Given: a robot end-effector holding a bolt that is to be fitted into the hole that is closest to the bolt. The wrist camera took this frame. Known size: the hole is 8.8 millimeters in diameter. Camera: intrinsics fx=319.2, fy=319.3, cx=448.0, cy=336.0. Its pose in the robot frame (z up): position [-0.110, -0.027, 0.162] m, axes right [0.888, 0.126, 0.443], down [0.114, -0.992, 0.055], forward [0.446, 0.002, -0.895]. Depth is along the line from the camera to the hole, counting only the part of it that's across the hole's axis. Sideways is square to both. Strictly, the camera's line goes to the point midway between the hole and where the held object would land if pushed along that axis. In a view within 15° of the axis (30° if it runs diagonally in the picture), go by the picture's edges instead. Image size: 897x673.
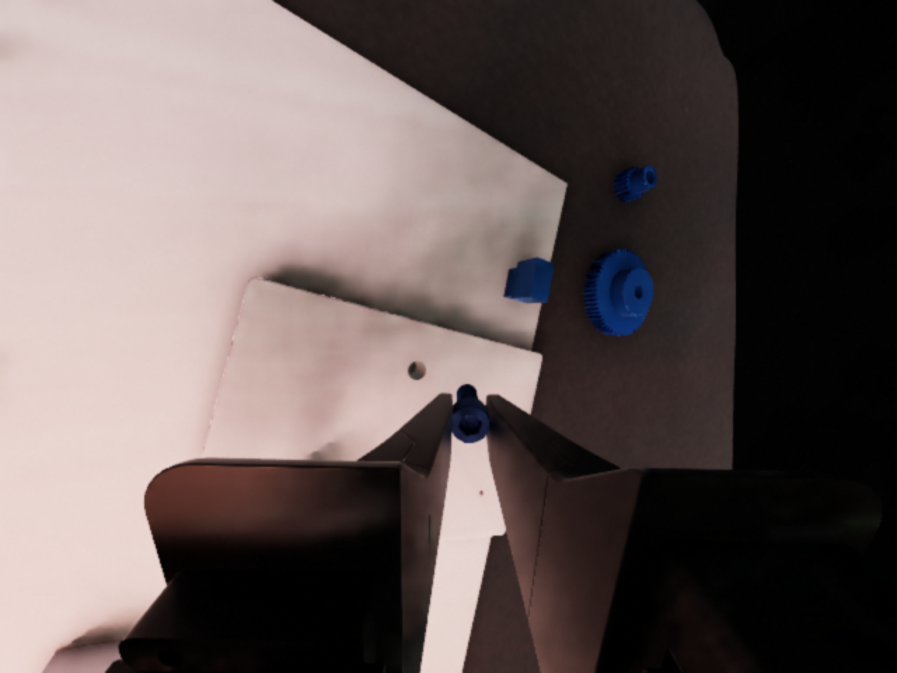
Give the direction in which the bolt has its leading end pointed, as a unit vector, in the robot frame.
[0.44, 0.18, -0.88]

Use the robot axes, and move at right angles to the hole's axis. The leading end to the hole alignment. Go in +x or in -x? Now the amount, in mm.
-x, 9.7 mm

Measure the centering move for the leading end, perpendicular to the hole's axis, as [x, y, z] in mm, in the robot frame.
[-9.7, 3.7, 0.0]

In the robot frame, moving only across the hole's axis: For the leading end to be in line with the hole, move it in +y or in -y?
+y

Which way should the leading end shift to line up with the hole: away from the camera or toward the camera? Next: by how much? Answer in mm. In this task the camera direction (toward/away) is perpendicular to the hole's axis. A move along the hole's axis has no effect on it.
Toward, 10.3 mm

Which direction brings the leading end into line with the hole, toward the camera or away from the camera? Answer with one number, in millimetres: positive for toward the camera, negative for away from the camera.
10.3

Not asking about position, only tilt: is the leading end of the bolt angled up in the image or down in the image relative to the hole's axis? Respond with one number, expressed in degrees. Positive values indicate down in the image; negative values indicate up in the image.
-18

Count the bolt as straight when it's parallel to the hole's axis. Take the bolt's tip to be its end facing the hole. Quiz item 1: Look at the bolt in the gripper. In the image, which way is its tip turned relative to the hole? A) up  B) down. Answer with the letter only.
A

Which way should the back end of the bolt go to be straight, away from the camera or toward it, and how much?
Away from the camera, 22 degrees.

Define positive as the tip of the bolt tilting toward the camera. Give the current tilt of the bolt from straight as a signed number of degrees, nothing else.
-22
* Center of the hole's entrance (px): (417, 370)
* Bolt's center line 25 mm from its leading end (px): (469, 420)
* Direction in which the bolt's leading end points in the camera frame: [0.02, -0.18, 0.98]
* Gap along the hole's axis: 31.7 mm
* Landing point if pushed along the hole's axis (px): (434, 379)
